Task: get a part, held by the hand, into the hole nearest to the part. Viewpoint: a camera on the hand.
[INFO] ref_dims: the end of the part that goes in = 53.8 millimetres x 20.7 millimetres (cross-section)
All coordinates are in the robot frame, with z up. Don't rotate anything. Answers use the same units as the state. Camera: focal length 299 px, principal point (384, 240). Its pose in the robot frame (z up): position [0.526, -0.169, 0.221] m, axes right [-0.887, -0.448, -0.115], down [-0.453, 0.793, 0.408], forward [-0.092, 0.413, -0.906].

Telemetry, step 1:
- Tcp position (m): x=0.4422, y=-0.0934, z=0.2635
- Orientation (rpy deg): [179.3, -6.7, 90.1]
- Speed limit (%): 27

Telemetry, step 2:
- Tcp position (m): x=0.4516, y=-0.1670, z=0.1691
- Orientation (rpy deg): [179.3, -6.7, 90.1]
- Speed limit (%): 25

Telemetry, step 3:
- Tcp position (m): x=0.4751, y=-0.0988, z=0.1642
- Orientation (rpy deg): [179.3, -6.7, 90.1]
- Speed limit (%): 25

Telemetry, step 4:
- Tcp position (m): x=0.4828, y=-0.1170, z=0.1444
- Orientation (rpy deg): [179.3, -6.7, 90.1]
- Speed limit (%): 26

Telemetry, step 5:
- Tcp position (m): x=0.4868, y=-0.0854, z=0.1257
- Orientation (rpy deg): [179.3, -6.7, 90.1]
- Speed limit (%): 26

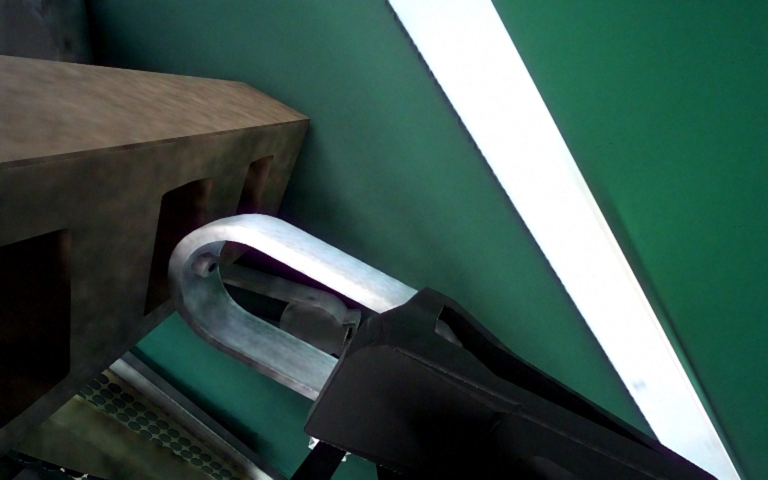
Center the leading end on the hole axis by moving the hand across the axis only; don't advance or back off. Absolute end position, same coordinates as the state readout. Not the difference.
x=0.4868, y=-0.0841, z=0.1244

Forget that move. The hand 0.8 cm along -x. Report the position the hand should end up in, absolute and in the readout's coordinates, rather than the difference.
x=0.4788, y=-0.0854, z=0.1257

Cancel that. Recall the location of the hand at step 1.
x=0.4422, y=-0.0934, z=0.2635

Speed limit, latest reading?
26%
